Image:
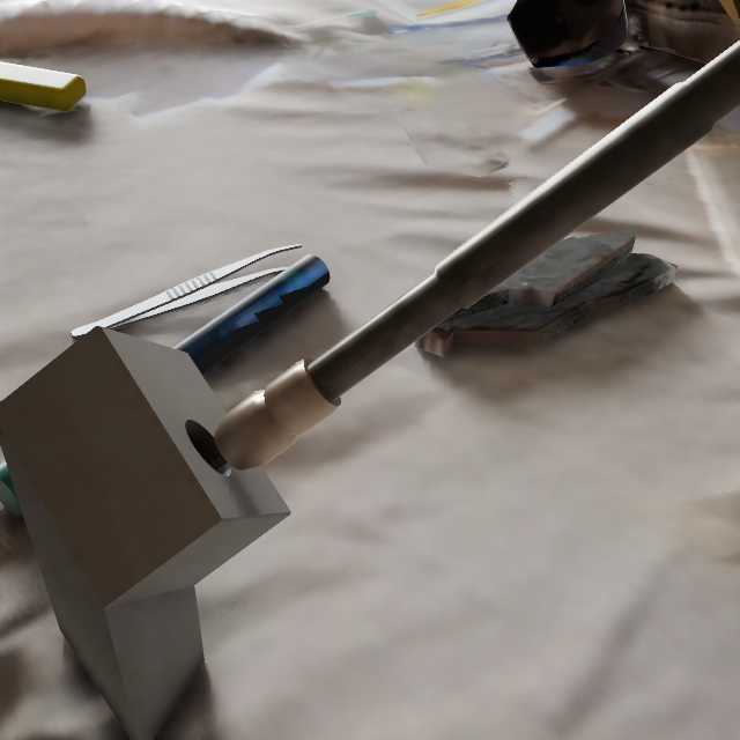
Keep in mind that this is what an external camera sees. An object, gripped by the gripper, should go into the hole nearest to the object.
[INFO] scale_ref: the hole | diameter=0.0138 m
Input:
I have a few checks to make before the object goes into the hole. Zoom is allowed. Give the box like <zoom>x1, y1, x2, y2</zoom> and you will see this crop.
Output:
<zoom>140, 310, 400, 570</zoom>
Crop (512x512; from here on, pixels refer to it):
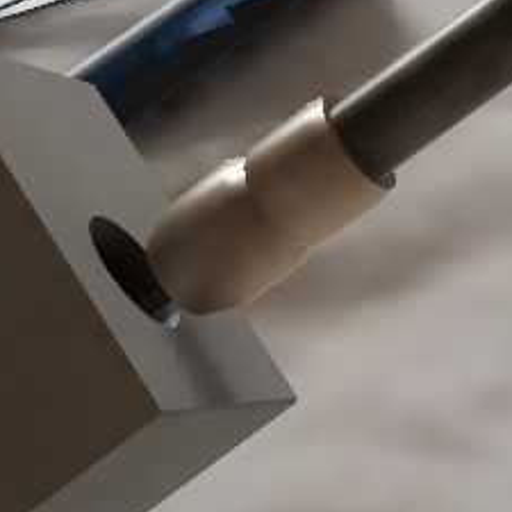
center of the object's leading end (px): [171, 280]
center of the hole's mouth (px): [134, 271]
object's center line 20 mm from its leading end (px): [316, 173]
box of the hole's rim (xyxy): [89, 215, 179, 326]
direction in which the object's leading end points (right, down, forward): [-0.78, 0.57, 0.27]
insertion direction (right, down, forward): [-0.79, 0.60, 0.13]
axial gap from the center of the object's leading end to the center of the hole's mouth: 1 mm
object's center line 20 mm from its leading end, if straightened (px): [321, 167]
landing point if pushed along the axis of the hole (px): [164, 286]

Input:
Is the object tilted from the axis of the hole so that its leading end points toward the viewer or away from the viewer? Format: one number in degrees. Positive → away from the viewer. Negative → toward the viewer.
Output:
8

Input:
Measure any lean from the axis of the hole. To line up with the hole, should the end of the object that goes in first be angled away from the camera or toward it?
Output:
toward

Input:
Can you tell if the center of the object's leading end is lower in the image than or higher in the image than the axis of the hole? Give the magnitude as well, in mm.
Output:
lower, 3 mm

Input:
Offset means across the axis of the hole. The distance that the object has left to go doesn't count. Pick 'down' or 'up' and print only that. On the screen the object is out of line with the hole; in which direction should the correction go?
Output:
up

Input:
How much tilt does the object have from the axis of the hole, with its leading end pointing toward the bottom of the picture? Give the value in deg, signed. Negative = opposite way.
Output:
0

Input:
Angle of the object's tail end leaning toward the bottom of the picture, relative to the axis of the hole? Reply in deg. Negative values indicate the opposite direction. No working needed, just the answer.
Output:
0

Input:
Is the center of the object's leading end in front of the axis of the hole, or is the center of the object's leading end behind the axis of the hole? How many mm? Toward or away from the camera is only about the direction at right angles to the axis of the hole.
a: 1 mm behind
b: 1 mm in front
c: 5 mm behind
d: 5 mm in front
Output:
c
